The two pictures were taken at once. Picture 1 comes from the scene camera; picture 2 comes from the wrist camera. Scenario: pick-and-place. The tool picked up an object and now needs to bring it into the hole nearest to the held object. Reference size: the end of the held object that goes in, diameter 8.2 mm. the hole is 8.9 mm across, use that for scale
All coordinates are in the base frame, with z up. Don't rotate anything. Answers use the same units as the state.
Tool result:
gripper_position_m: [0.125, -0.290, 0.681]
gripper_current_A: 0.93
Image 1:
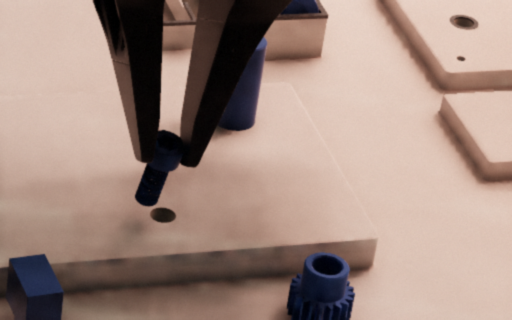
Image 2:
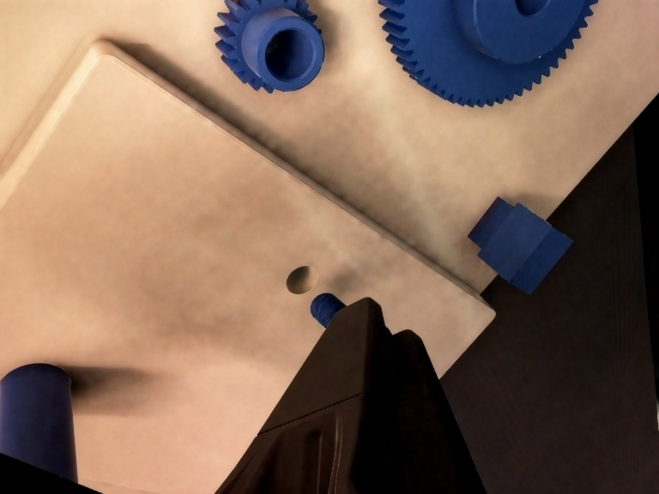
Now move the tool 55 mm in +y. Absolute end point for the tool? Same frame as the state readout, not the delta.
[0.125, -0.235, 0.681]
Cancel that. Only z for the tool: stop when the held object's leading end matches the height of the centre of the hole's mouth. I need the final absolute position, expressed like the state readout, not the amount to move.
[0.125, -0.290, 0.675]
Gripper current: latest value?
0.93 A
